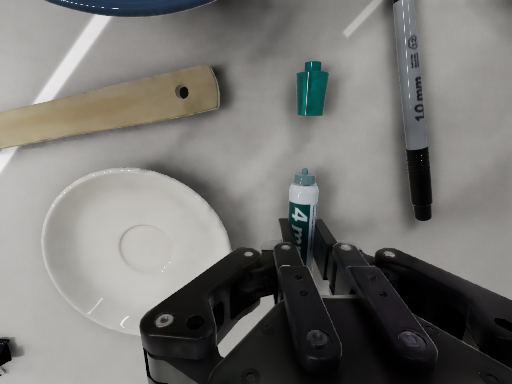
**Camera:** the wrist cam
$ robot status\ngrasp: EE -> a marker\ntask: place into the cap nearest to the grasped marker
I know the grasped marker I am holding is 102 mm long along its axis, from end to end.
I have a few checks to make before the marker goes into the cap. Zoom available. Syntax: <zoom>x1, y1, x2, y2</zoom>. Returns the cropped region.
<zoom>260, 100, 410, 250</zoom>
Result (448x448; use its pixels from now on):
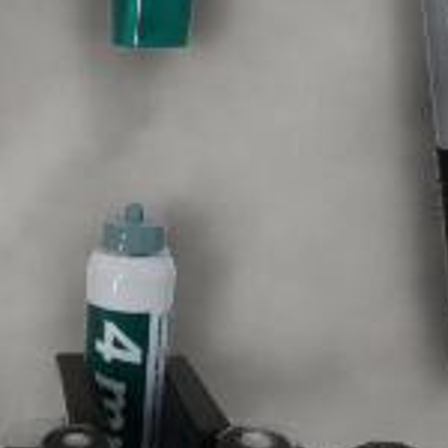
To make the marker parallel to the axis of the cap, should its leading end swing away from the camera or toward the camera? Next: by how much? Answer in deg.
1° toward
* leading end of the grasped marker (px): [135, 202]
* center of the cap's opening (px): [148, 46]
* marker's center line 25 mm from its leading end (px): [127, 322]
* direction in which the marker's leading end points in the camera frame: [0.01, -0.96, -0.27]
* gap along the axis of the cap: 3.0 cm
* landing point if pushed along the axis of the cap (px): [144, 46]
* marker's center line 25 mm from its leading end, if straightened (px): [127, 321]
